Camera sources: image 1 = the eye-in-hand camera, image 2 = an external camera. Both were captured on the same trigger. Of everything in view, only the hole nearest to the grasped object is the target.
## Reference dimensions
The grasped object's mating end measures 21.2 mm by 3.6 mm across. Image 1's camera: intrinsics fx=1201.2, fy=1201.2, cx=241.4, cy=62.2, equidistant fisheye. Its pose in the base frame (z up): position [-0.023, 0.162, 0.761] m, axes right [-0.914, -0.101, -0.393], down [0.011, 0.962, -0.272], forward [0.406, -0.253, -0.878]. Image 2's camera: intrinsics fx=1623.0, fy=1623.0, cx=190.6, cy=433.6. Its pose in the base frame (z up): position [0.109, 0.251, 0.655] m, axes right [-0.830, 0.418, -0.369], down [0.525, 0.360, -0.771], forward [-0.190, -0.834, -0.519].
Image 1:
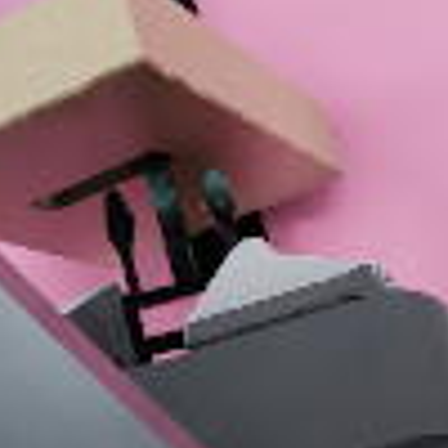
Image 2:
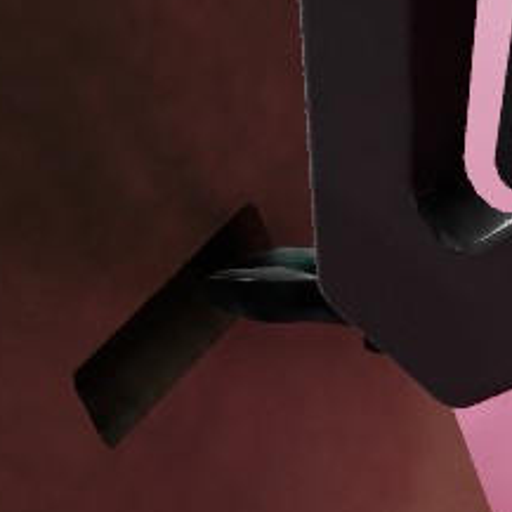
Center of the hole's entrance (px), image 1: (101, 182)
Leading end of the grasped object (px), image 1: (156, 165)
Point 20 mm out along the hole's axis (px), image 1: (131, 295)
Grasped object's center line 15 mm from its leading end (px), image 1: (179, 251)
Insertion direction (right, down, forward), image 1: [-0.28, -0.88, 0.39]
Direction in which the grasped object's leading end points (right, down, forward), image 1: [-0.26, -0.88, 0.39]
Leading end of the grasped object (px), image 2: (261, 268)
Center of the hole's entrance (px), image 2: (183, 321)
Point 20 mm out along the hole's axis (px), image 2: (371, 339)
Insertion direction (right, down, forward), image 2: [-0.72, -0.12, 0.69]
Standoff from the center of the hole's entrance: 1 mm
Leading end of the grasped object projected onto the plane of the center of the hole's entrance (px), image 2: (255, 268)
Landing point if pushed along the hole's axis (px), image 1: (155, 162)

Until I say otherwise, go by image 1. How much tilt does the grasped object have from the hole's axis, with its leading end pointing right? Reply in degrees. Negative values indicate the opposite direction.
1

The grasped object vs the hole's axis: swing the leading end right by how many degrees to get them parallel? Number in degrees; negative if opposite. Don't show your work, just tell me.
-1

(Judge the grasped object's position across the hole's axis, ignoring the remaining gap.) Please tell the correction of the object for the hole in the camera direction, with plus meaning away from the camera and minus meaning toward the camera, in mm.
+3 mm

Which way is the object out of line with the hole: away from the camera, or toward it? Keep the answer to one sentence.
It is out of line toward the camera.

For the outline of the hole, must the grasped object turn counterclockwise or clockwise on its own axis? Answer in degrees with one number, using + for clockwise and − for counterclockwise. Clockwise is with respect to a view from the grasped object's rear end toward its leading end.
-24

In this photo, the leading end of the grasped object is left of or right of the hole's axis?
Right

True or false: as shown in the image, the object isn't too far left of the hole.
True

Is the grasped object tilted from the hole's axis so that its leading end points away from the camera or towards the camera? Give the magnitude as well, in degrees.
0°
